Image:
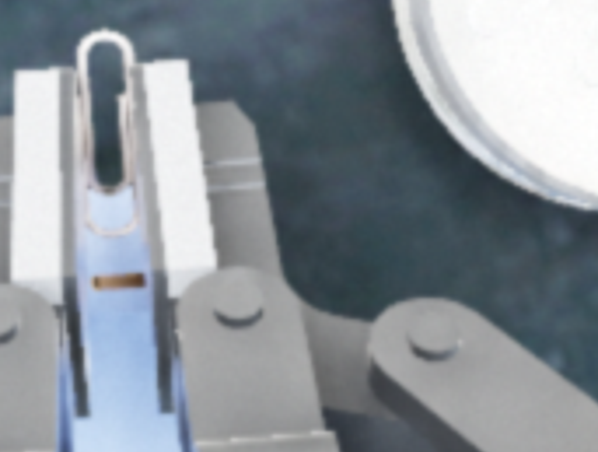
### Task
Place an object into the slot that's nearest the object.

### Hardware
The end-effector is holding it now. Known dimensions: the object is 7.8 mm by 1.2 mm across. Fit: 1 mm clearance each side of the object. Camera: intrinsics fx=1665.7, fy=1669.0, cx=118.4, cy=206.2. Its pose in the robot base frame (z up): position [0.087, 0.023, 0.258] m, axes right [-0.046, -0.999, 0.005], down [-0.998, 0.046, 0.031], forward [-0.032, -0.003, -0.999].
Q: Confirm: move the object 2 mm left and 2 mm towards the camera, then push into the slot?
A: No. That move goes the wrong way. Move the object 2 mm right and 2 mm towards the camera. Then slide it straight in.
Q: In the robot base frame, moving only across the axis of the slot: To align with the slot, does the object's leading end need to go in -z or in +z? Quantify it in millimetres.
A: +z, 2 mm
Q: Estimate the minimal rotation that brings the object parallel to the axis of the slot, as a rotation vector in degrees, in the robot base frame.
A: [1, -1, -1]
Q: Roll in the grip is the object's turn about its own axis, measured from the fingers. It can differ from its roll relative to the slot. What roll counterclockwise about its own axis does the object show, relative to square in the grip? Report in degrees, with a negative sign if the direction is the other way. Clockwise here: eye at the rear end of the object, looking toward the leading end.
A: 0
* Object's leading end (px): [114, 238]
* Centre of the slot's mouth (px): [132, 281]
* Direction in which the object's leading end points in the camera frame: [0.06, 0.87, 0.50]
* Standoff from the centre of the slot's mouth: 5 mm
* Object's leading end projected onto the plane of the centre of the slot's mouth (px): [116, 274]
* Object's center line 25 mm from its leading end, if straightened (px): [104, 58]
